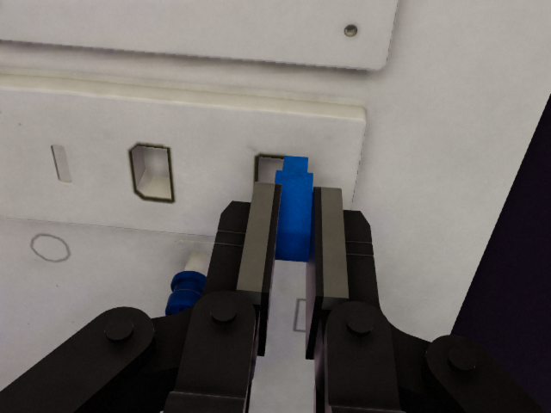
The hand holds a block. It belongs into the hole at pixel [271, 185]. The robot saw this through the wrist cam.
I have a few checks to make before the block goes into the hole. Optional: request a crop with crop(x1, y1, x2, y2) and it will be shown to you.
crop(200, 70, 430, 300)
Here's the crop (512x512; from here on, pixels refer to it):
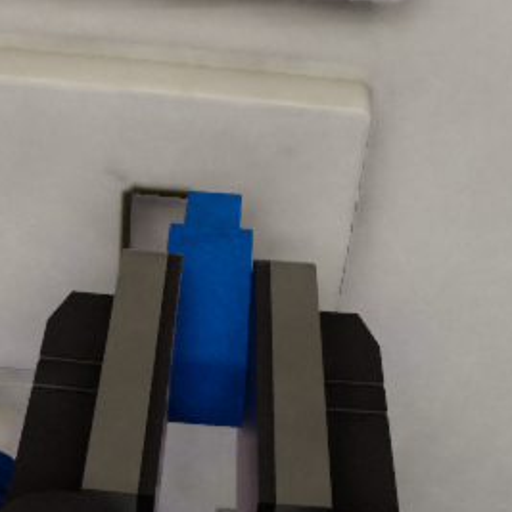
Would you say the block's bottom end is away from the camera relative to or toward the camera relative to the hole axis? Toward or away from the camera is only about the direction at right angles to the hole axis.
toward
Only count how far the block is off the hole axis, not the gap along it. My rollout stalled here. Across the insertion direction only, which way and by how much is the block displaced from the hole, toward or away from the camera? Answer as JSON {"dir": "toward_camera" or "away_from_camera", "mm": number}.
{"dir": "toward_camera", "mm": 12.0}
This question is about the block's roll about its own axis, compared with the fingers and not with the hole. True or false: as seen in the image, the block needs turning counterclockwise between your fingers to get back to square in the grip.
False
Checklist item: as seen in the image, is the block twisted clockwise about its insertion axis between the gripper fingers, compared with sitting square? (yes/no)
No
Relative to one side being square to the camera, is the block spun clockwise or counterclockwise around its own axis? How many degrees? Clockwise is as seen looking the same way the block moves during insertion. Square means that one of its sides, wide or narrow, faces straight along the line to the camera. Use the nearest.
counterclockwise, 2°
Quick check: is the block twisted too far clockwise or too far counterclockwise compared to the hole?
counterclockwise
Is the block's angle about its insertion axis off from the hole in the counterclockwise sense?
Yes.
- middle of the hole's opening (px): (159, 256)
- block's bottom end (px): (213, 250)
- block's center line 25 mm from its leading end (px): (202, 389)
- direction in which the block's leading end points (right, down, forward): [0.07, -0.64, 0.76]
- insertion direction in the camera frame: [0.07, -0.65, 0.76]
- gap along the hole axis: 12.8 mm
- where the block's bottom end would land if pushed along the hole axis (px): (217, 191)
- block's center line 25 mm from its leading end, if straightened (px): (202, 390)
